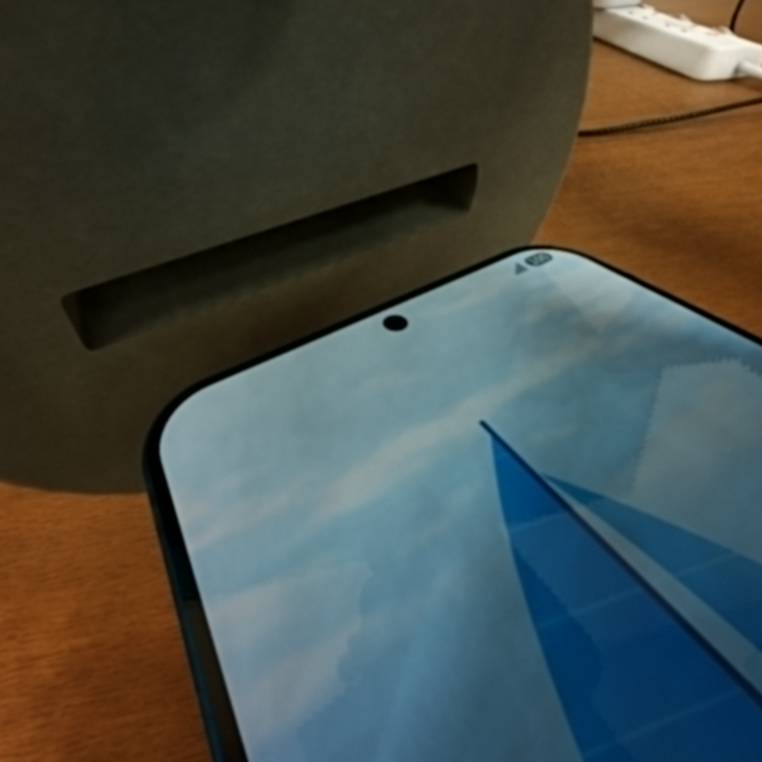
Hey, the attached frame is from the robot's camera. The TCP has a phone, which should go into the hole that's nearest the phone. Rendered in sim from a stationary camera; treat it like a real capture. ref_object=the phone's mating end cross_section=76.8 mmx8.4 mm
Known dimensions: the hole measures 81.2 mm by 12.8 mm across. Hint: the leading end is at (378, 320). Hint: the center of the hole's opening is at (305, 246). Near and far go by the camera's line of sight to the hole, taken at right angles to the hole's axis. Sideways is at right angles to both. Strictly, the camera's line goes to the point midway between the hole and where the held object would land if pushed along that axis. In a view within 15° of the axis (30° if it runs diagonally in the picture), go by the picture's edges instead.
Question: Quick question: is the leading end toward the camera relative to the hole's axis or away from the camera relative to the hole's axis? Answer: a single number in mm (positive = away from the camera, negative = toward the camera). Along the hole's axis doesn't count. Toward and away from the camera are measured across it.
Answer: 3.8

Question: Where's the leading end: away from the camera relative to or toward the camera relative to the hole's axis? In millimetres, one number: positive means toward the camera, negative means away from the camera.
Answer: -3.8

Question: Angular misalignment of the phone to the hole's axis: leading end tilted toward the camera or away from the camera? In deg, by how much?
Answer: 6 degrees away

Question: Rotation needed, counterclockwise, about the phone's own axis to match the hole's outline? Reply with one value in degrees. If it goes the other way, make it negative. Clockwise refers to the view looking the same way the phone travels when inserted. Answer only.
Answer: 1

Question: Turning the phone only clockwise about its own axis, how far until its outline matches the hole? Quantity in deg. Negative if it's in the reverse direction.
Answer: -1

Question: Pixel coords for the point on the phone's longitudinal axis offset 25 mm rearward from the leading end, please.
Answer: (490, 430)

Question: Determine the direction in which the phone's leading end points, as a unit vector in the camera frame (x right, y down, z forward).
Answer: [-0.46, -0.46, 0.76]

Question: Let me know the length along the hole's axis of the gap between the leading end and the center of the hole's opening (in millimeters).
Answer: 20.4

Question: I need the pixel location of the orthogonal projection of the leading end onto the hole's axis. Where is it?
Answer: (362, 315)
